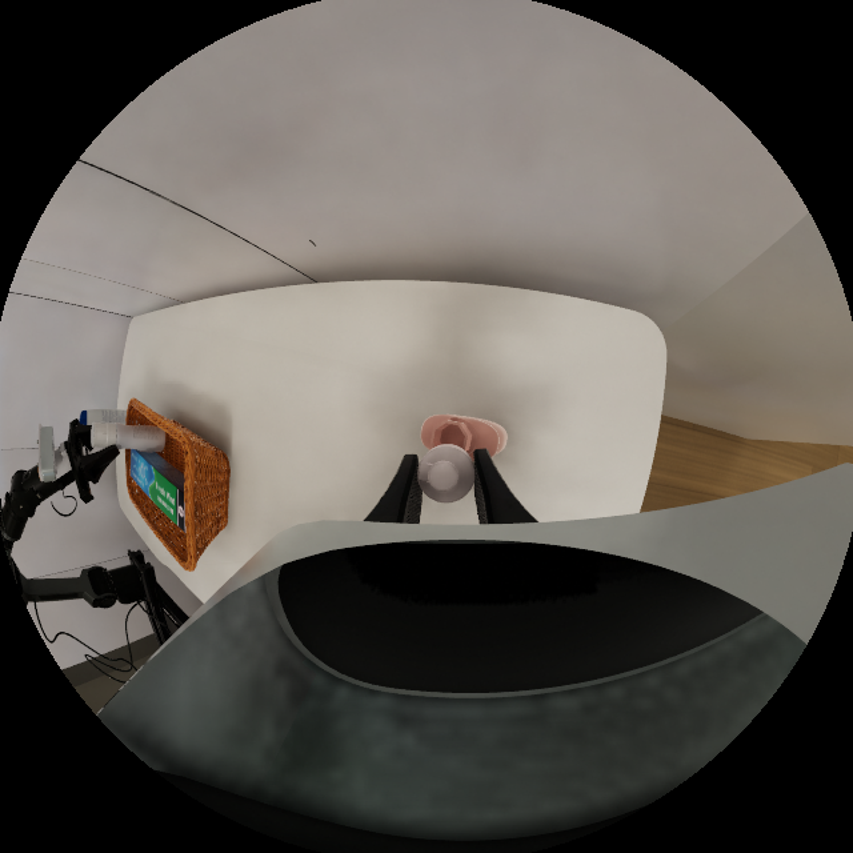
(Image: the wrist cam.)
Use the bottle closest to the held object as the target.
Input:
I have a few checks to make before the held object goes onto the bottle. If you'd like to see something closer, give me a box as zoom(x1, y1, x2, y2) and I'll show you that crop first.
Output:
zoom(370, 410, 530, 570)
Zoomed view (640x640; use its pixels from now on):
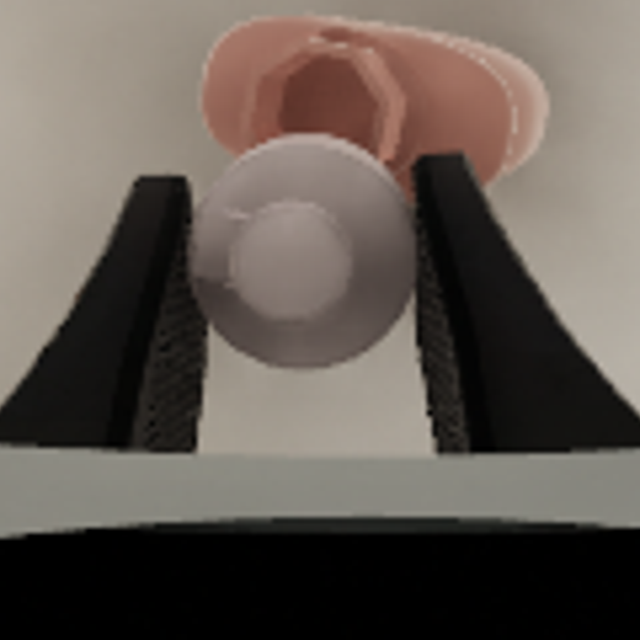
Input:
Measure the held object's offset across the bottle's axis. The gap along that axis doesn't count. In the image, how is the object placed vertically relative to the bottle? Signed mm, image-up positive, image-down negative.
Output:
-14 mm
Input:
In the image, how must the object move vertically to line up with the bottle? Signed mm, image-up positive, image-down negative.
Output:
+14 mm
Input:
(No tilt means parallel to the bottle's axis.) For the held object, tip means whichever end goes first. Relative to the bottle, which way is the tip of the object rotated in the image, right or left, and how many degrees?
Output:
Left, 11 degrees
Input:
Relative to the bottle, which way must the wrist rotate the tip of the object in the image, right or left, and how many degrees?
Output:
Right, 11 degrees
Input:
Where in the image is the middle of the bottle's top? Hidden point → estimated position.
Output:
(313, 114)
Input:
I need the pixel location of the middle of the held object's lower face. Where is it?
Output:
(308, 238)
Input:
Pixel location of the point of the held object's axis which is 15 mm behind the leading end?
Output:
(300, 262)
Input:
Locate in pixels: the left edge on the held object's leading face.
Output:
(203, 237)
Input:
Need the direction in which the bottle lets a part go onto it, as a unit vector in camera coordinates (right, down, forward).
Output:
[0.31, 0.00, 0.95]
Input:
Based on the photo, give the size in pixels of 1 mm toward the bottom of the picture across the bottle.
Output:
7.7
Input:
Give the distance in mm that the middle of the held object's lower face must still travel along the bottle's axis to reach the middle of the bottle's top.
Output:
Unclear from nearly end-on: about 9 to 26 mm. A side view would help.
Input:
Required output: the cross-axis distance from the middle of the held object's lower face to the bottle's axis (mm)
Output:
14 mm
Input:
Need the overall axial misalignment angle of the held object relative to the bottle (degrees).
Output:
11°
